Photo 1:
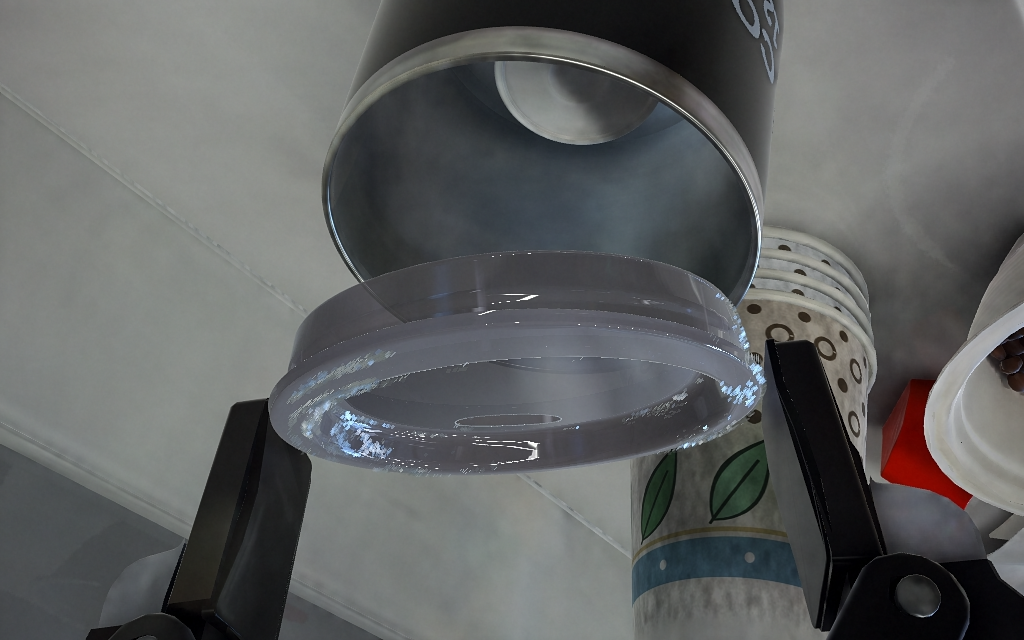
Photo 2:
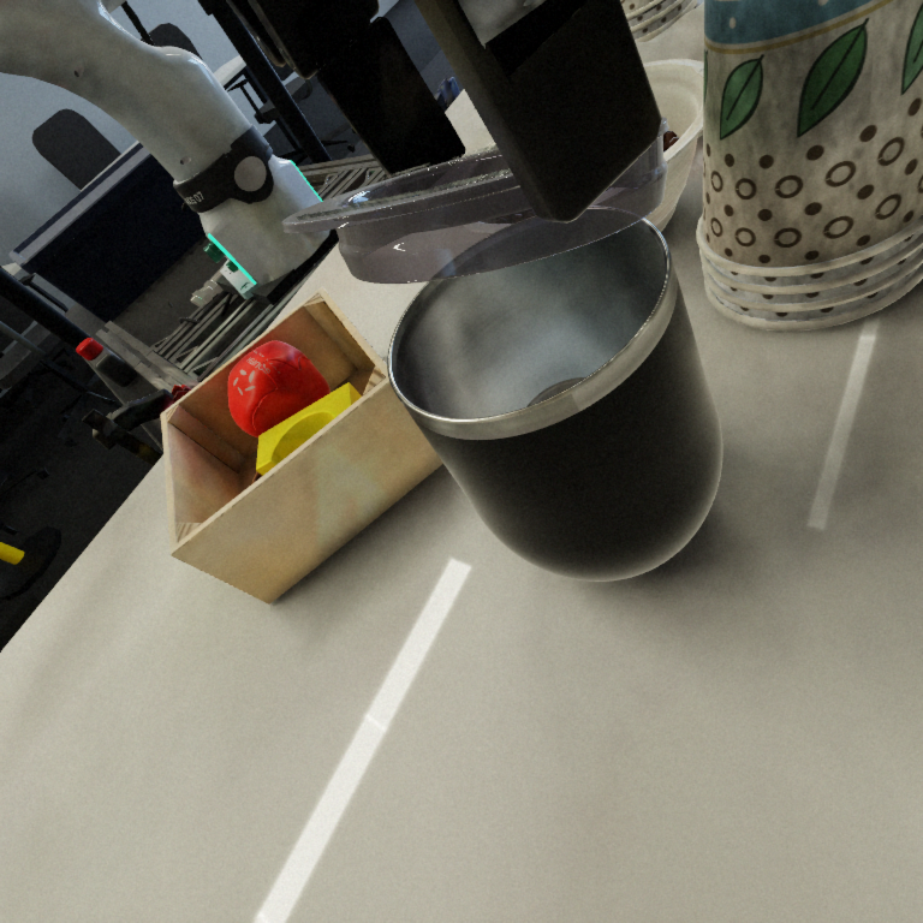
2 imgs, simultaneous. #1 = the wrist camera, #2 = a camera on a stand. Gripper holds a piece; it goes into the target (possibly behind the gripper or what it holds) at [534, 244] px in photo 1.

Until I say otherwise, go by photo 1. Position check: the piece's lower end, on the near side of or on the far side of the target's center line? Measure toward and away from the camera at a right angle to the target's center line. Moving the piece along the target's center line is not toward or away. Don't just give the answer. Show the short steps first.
Photo 1: leading end at (516, 342), target at (534, 244)
Photo 2: leading end at (497, 232), target at (513, 303)
Let g be the gap along the axis, d the offset away from photo 1's camera, and s the offset to the right in photo 1
s ≈ 0.5 mm
In photo 1 it looks 16.8 mm out along the axis: 0.73 g + 0.69 d = 16.8
In photo 2 it looks 4.0 mm across the axis (right is positive): 1.0 d + 0.01 s = 4.0
Solving: g = 19.2 mm, d = 4.0 mm
Answer: far side
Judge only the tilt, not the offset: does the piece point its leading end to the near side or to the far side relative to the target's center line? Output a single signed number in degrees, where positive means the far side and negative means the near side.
-16
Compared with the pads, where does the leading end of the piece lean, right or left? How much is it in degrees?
0 deg
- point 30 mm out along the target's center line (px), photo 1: (505, 379)
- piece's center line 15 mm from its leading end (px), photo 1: (522, 428)
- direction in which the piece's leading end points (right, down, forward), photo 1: [-0.06, -0.93, 0.36]
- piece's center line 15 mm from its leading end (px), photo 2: (484, 161)
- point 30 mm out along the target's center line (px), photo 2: (463, 201)
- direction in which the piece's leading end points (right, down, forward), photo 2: [0.22, 0.81, 0.54]
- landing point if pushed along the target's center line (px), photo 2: (526, 295)
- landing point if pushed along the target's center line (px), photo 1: (534, 259)
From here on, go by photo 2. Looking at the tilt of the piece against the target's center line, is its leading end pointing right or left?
left
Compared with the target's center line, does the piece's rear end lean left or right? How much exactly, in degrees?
right, 16 deg
